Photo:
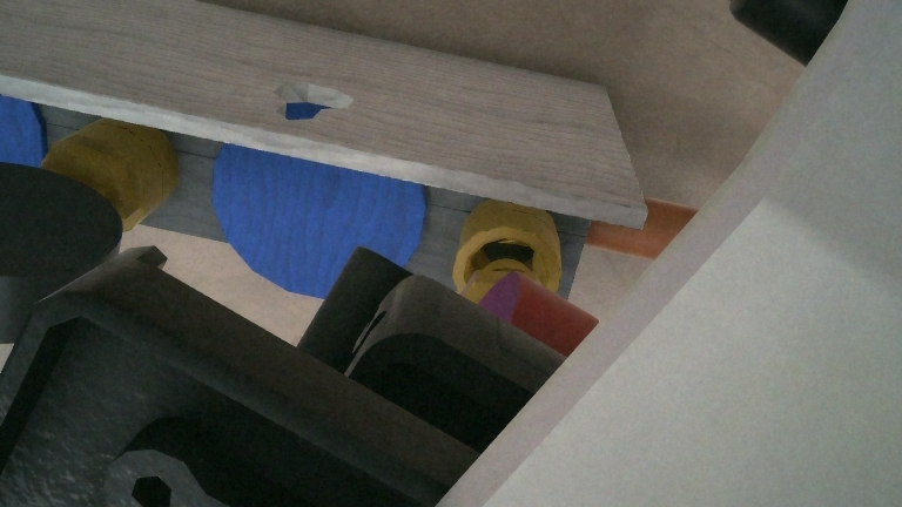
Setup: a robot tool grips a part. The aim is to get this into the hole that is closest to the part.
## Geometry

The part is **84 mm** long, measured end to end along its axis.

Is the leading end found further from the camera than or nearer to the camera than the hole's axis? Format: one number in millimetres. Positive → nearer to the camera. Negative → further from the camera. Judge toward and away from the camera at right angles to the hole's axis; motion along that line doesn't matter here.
1
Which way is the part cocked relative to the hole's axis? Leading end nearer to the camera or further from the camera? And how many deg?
5.2° further
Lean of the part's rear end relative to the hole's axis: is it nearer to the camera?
Yes
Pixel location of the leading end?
(506, 282)
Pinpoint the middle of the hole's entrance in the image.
(506, 275)
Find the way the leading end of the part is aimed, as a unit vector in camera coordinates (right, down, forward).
[0.10, -0.36, 0.93]
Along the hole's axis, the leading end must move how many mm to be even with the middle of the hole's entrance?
5 mm
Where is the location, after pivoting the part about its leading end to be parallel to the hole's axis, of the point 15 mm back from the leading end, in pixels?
(504, 310)
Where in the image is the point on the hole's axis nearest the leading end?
(505, 283)
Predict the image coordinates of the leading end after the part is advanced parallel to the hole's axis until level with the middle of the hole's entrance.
(507, 274)
